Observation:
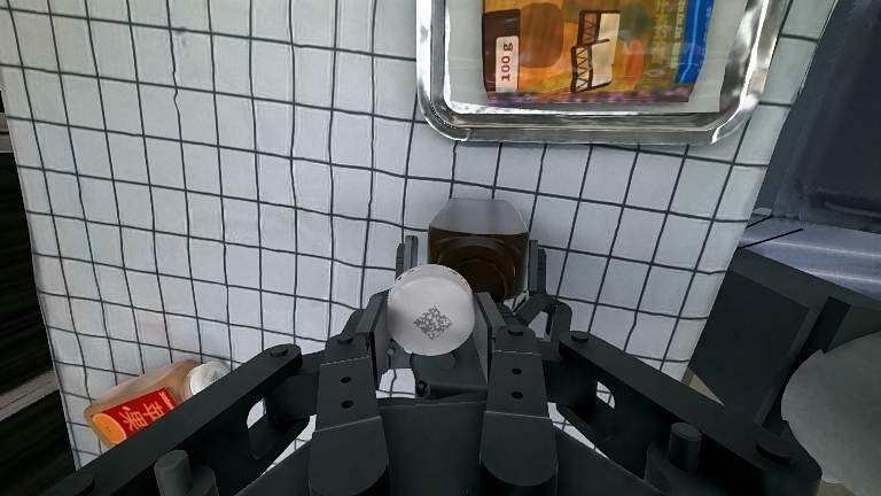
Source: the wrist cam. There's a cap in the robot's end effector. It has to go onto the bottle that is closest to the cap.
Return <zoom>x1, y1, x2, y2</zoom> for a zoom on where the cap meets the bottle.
<zoom>310, 200, 580, 470</zoom>
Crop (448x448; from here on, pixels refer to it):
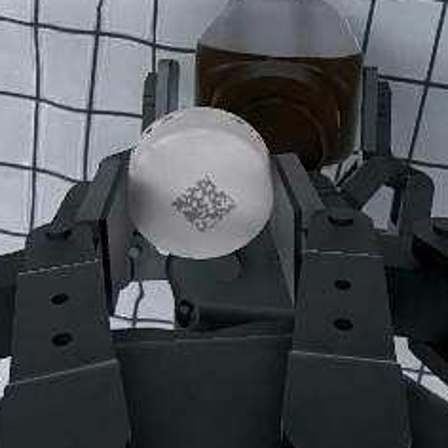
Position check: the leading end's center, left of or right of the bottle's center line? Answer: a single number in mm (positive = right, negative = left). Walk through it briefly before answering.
Leading end at (200, 172), bottle at (273, 149)
Gap along the axis ≈ 23.7 mm
Pushed straight on, it lands at (210, 139)
Its miss has a component of 64.5 px left
Scale that way ≈ 3.24 px/mm
Offset = 64.5 / 3.24 = 19.9 mm
=> -19.9
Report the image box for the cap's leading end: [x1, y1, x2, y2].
[128, 106, 271, 232]
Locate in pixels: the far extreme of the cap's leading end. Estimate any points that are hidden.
(191, 232)
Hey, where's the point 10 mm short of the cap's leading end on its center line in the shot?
(200, 192)
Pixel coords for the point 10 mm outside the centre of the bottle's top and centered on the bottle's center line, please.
(273, 163)
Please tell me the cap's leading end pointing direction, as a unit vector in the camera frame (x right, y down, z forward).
[-0.04, -0.35, 0.94]
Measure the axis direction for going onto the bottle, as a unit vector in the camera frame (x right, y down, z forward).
[0.10, -0.28, 0.95]
